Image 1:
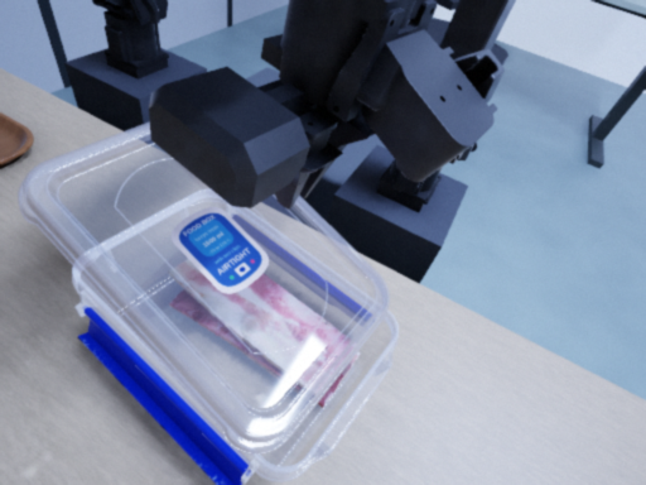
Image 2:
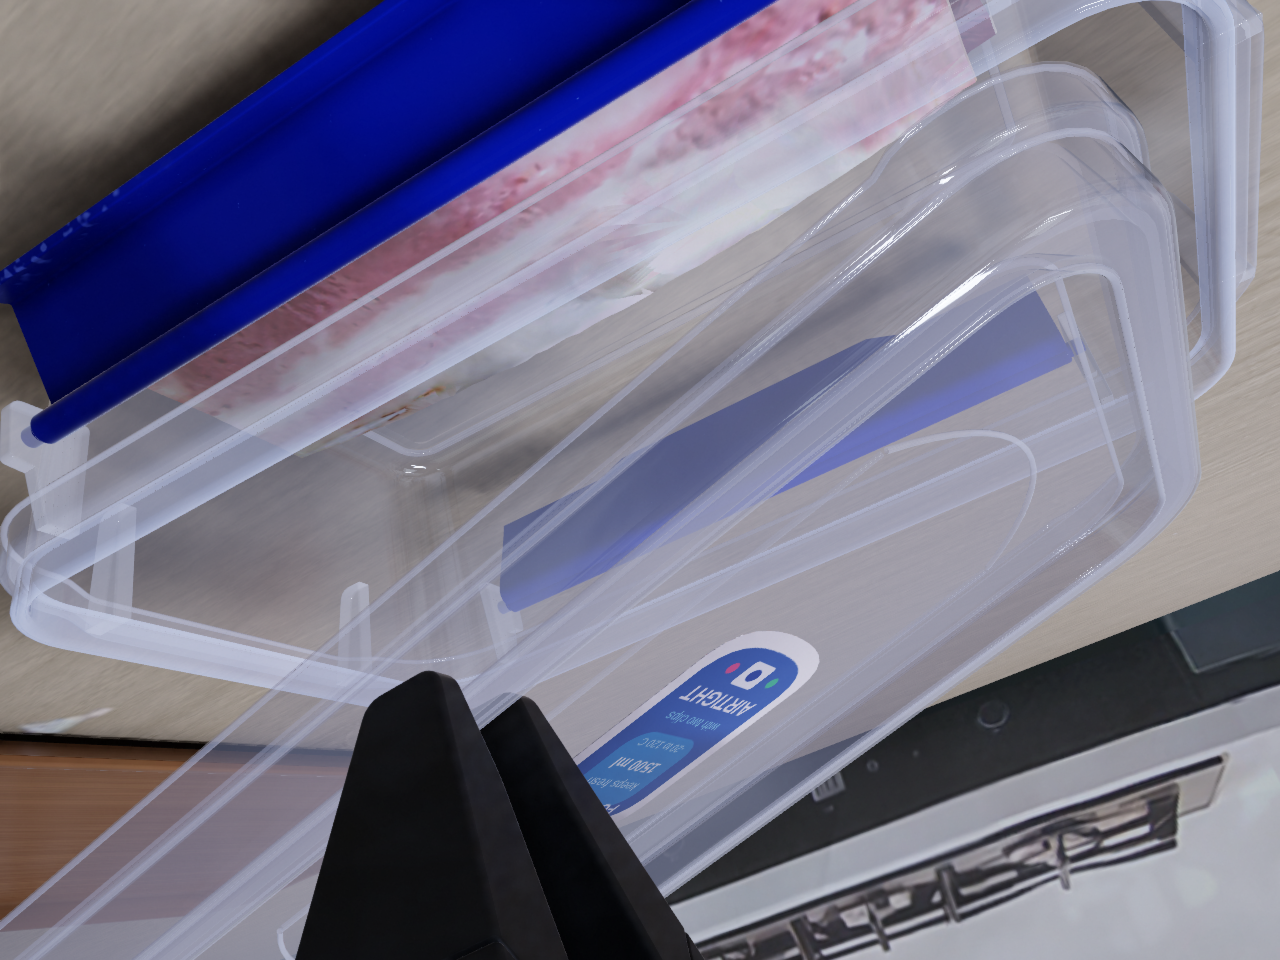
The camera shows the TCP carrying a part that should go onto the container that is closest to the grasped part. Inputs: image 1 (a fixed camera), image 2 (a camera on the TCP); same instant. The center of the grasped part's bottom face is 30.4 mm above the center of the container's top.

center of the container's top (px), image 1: (240, 295)
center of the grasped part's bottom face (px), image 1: (224, 254)
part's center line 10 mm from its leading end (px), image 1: (227, 247)
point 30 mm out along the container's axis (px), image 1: (241, 268)
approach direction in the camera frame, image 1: [-0.18, 0.66, 0.73]
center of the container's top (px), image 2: (668, 496)
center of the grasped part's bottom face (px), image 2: (637, 682)
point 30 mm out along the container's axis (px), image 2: (713, 649)
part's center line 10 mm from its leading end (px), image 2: (664, 730)
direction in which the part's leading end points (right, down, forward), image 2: [-0.47, -0.72, 0.51]
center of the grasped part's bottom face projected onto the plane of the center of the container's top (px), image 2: (598, 529)
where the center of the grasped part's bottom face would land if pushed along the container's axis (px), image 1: (224, 282)
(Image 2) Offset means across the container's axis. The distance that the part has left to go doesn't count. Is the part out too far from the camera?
Yes
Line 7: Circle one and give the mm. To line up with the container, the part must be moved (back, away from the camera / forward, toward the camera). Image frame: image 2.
Forward, toward the camera, 5.7 mm
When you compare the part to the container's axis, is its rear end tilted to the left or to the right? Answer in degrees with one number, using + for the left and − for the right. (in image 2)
-14.5
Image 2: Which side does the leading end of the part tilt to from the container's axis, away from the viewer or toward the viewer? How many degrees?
5.9 degrees away
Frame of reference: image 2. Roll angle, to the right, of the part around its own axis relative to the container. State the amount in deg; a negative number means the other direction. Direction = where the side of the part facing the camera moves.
-0.4
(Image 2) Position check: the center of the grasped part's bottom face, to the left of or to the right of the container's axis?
left
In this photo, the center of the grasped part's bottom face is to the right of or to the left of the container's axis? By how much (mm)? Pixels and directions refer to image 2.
14.3 mm left
